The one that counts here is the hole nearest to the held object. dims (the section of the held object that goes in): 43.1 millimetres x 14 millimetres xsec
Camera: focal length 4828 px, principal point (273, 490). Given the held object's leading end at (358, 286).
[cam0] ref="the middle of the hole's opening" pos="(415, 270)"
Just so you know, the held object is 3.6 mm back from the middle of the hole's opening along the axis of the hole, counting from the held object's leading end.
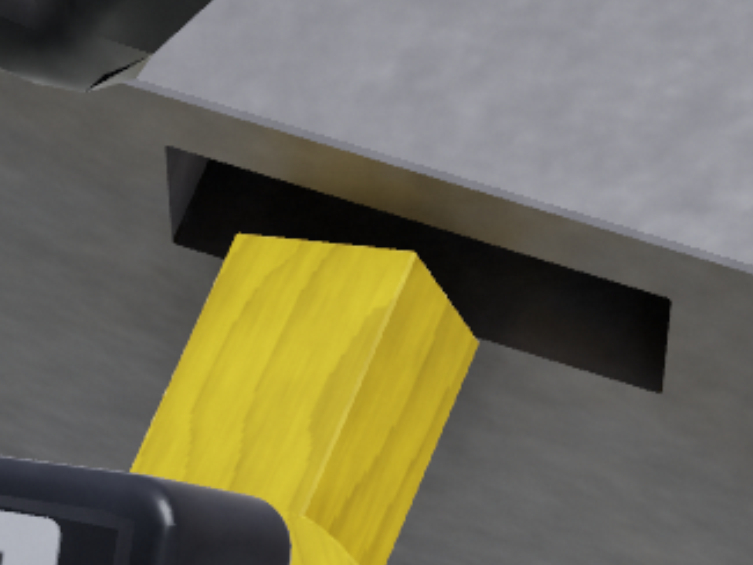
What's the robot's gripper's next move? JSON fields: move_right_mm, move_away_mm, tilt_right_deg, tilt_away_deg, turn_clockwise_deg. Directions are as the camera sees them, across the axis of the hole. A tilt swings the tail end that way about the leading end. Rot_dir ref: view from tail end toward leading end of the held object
{"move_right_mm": 3.9, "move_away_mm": -0.1, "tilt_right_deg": 0, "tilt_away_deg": -4, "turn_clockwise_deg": 24}
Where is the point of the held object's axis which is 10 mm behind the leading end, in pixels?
(315, 386)
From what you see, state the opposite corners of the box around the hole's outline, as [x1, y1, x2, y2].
[165, 144, 671, 394]
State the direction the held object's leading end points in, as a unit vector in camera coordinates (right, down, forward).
[0.37, -0.85, 0.39]
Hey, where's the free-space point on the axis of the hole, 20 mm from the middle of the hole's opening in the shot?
(333, 463)
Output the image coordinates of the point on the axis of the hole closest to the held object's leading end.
(400, 304)
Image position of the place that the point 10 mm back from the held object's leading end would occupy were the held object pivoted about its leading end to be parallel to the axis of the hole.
(317, 383)
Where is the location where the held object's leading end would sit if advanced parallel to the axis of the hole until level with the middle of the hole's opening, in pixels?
(372, 253)
